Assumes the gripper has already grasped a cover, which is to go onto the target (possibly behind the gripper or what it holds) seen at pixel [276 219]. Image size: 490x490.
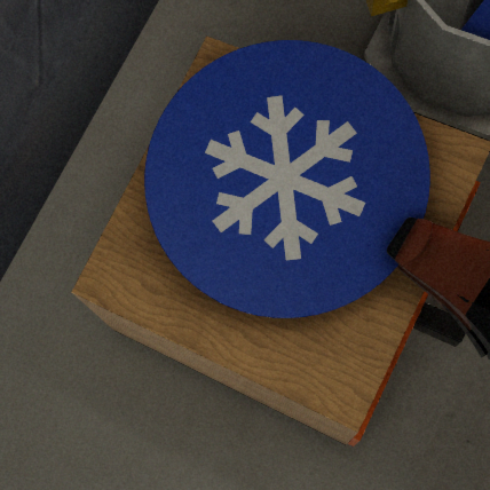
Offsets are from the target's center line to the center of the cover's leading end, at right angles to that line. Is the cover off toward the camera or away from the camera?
away from the camera
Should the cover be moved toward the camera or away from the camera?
toward the camera
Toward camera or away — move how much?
15.1 mm toward the camera.
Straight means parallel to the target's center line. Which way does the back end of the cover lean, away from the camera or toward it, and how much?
Toward the camera, 10.0 degrees.
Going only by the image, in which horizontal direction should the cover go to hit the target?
Leftward
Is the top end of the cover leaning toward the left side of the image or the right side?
Right side
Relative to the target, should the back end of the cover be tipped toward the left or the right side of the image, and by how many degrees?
Toward the left side, 2.5 degrees
